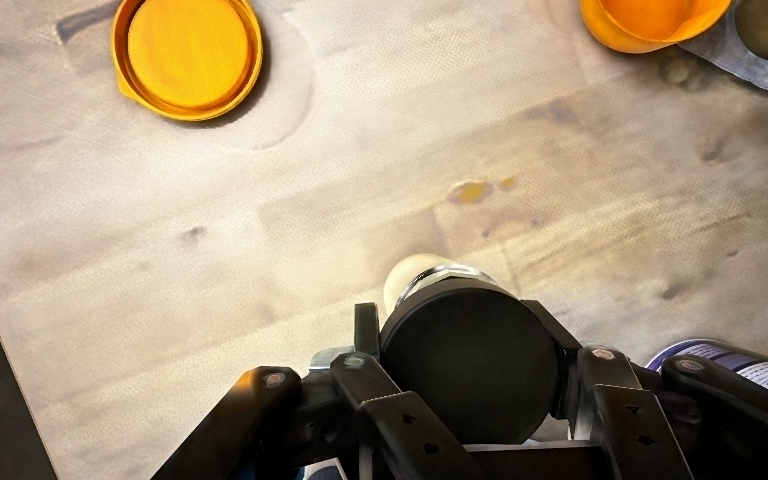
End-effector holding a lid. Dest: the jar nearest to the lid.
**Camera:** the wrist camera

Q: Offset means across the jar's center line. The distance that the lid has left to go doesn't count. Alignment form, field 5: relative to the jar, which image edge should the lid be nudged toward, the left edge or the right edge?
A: Right edge
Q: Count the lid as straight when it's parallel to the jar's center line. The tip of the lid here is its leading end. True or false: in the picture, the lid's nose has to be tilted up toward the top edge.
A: False
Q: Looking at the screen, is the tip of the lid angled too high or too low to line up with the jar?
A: Too high
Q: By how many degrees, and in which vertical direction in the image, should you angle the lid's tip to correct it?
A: 5° down
